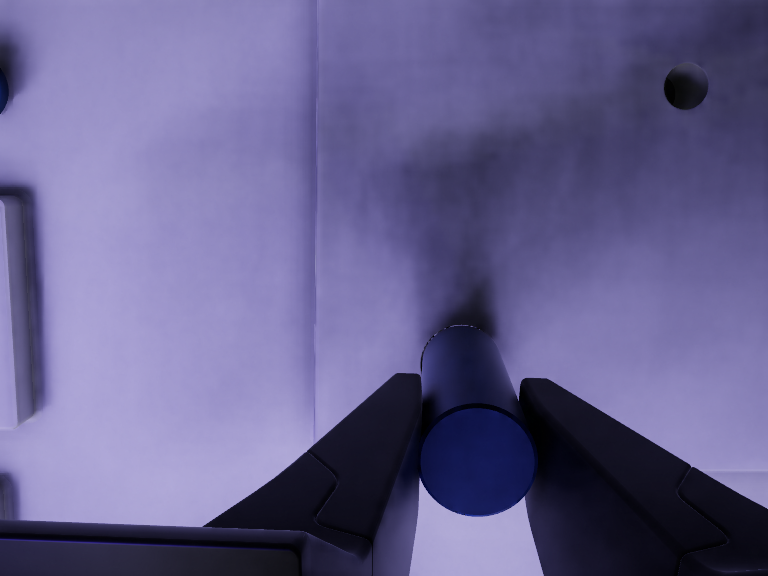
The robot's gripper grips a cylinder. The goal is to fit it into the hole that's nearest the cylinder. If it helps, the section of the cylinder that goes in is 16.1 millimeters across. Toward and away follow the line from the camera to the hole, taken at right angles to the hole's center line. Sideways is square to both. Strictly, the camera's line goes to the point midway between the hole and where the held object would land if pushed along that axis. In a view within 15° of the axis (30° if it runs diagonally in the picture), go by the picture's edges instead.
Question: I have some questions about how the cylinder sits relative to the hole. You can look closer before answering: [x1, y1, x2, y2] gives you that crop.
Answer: [320, 210, 590, 480]
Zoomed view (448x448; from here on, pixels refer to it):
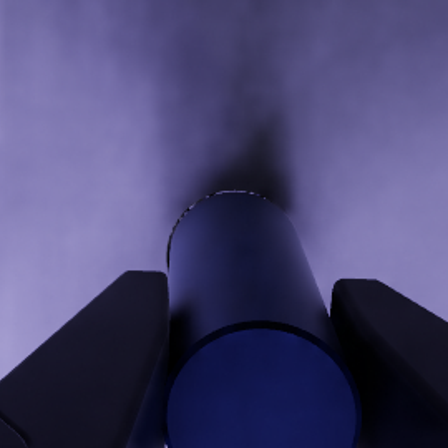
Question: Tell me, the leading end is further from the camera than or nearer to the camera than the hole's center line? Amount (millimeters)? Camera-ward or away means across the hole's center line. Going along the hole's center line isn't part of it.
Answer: nearer, 1.5 mm
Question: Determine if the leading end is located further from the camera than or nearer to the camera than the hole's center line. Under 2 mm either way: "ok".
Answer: ok
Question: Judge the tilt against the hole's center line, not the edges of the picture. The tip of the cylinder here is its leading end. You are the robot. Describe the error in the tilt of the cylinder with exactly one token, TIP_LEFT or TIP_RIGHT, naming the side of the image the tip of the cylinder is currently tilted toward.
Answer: TIP_RIGHT
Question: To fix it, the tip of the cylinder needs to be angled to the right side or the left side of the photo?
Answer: It needs to be angled to the left side.
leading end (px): x=234, y=254
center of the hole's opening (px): x=232, y=255
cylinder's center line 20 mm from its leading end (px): x=243, y=304
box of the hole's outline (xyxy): [167, 192, 297, 318]
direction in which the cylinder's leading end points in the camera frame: [0.07, -0.16, 0.99]
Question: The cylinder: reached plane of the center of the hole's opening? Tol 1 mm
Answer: no
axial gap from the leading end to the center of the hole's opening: 4.8 mm
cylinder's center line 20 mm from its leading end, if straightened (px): x=265, y=303
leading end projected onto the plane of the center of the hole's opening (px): x=228, y=244
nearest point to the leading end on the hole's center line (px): x=239, y=265
